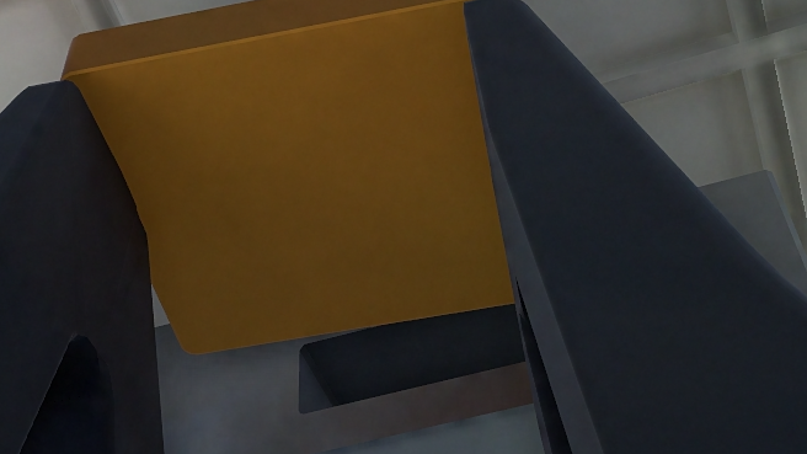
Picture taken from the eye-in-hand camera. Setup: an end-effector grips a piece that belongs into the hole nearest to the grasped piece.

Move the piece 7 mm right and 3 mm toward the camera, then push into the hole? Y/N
No. Tilt the piece's rear end 7 deg left, pivoting on its leading end. Then make that move, and slide it straight in.
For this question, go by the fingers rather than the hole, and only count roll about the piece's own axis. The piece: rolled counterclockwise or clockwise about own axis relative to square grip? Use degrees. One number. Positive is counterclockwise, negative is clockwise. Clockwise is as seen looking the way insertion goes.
-1
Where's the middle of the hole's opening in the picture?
[476, 336]
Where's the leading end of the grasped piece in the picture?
[357, 306]
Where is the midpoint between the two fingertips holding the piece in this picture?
[291, 116]
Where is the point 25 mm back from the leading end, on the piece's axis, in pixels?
[270, 29]
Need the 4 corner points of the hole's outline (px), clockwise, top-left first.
[299, 345], [654, 257], [674, 326], [298, 415]
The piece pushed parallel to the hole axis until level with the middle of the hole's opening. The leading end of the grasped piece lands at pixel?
[378, 346]
